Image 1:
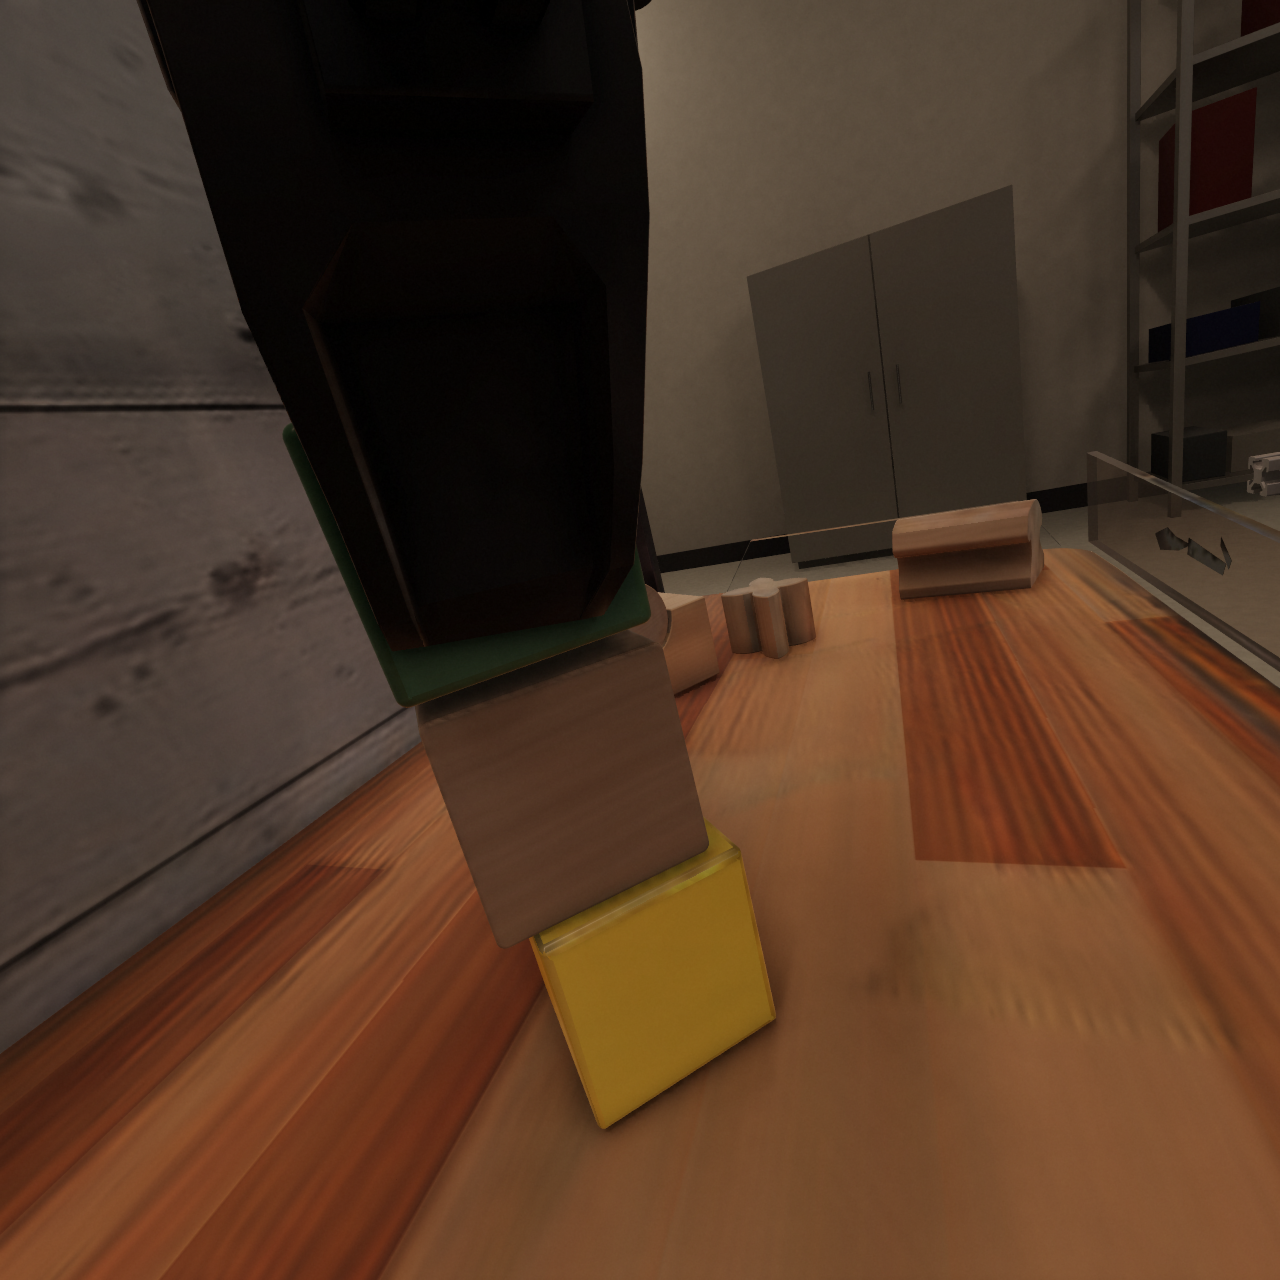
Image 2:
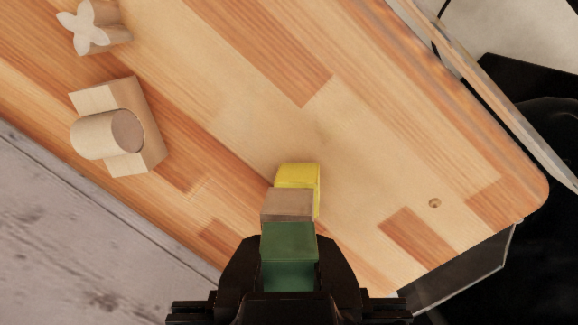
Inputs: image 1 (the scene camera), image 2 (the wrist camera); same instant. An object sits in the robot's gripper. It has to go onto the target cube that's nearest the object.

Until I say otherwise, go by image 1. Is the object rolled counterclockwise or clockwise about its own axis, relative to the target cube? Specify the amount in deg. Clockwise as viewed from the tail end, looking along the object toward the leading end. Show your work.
Across its leading end, its midline runs from (396, 667) to (614, 593)
Matched to the target cube, that would run from (396, 668) to (613, 592)
So it's rolled about 2° clockwise
Answer: 2° clockwise
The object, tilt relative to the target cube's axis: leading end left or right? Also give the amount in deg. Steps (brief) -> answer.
Leading end at (511, 628)
10 mm back along its center line: (487, 554)
If it were straight, that would be at (488, 553)
The difference has a component of 1.4 px left
At about 8.3 px/mm, that's 1.4 / 8.3 = 0.2 mm
Its tail end leans asin(0.2 / 10) = 1° that way, so its leading end points right
Answer: 1° right
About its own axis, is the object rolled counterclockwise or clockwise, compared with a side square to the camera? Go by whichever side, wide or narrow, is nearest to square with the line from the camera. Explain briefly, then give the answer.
Across its leading end, its midline runs from (396, 667) to (614, 593)
Square to the camera, that would run from (396, 663) to (617, 596)
So it's rolled about 5° counterclockwise
Answer: counterclockwise
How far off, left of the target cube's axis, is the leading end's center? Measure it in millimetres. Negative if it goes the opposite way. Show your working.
Leading end at (511, 628), target cube at (520, 653)
Gap along the axis ≈ 4.0 mm
Pushed straight on, it lands at (520, 657)
Its miss has a component of 1.4 px left
Scale that way ≈ 7.72 px/mm
Offset = 1.4 / 7.72 = 0.2 mm
Answer: 0.2
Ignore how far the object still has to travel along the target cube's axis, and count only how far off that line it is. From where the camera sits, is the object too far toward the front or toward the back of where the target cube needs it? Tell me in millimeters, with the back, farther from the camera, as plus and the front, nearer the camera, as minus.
-2.0 mm
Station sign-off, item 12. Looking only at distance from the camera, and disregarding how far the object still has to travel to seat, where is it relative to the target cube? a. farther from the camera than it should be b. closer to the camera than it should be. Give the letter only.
b
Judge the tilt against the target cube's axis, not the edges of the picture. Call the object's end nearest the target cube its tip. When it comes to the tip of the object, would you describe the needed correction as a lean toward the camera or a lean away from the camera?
Toward
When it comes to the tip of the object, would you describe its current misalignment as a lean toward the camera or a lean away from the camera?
Away
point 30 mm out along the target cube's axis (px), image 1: (450, 421)
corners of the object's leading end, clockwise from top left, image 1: (394, 633), (582, 572), (657, 623), (400, 716)
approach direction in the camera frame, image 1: [0.22, 0.93, 0.28]
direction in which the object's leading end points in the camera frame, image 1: [0.21, 0.89, 0.40]
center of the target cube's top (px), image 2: (286, 235)
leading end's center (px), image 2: (288, 240)
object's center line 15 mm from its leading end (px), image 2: (288, 260)
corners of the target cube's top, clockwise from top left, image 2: (259, 213), (311, 215), (312, 255), (262, 252)
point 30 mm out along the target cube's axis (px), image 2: (278, 275)
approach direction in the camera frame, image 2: [0.12, -0.45, 0.89]
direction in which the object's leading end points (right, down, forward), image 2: [0.00, -0.47, 0.88]
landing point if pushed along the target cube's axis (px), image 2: (289, 235)
